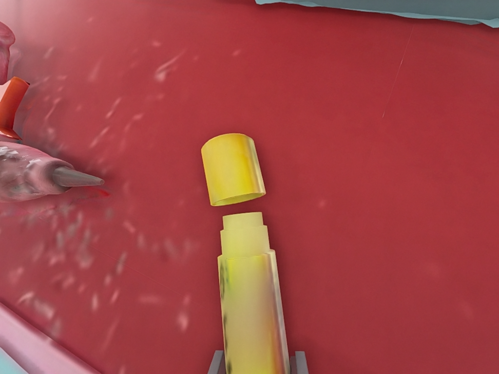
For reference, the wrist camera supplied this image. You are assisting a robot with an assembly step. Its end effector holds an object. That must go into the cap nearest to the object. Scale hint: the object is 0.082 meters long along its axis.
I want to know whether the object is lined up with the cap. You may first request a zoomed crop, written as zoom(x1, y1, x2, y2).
zoom(110, 74, 410, 374)
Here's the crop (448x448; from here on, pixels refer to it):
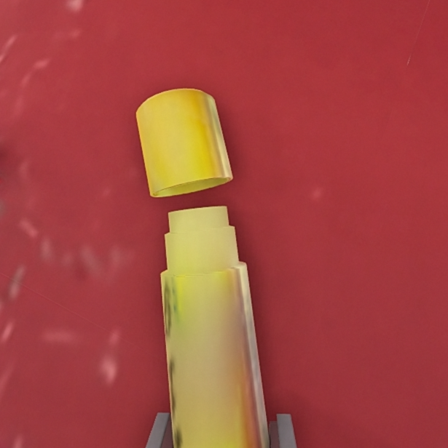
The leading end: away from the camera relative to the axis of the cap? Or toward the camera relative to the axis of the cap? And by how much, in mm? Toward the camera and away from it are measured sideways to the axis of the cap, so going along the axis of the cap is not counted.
Can't tell exactly from this view: probably between 0.0 mm and 10.0 mm away. I'd look again from closer, or from another side.
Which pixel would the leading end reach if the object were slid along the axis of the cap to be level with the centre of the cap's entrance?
(193, 188)
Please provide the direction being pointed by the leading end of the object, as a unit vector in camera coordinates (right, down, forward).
[-0.11, -0.98, 0.19]
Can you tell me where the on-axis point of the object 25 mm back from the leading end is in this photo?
(207, 300)
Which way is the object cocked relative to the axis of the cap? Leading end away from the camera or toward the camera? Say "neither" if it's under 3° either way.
neither
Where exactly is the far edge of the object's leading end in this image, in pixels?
(197, 211)
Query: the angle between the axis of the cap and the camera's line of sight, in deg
83
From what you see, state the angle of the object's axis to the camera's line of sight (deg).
87
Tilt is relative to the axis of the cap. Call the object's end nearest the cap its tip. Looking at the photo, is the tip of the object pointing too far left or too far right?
It's pointing too far right.
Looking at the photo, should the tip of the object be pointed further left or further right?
It should be pointed further left.
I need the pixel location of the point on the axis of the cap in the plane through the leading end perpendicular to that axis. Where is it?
(196, 209)
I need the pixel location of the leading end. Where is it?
(197, 209)
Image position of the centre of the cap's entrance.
(192, 187)
